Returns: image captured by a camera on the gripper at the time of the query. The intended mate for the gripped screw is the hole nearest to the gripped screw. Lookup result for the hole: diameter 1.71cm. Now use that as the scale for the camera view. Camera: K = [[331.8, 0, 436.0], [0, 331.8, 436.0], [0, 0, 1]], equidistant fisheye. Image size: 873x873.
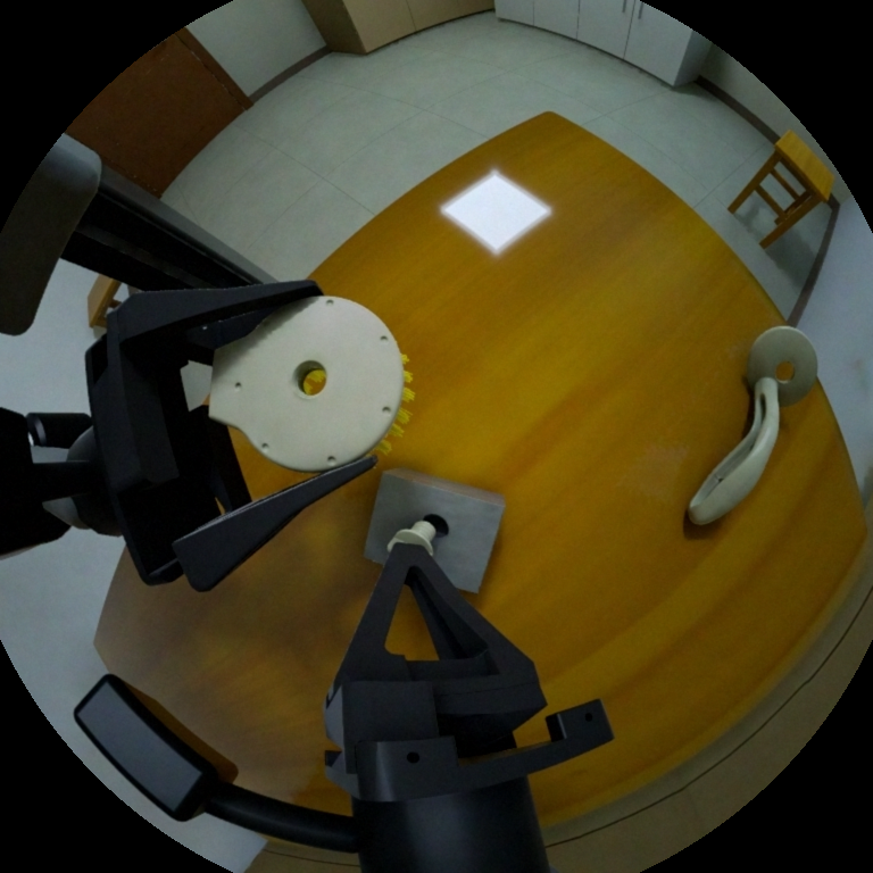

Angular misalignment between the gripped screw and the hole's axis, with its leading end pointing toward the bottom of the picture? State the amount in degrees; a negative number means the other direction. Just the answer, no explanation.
-22

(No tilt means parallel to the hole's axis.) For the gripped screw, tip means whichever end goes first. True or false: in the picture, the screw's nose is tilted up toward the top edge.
True

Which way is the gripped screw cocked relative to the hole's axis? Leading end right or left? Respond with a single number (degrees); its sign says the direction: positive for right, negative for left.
12

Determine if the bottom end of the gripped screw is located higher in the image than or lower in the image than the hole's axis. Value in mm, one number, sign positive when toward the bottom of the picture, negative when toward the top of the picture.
-1.8

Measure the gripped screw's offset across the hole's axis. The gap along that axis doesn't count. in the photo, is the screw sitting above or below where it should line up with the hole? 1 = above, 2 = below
1
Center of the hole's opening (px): (432, 529)
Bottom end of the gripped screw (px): (425, 529)
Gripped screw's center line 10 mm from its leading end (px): (417, 540)
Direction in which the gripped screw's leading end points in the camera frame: [0.38, -0.35, 0.86]
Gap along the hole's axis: 6.5 mm
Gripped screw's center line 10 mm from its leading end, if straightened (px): (421, 534)
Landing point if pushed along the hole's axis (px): (428, 526)
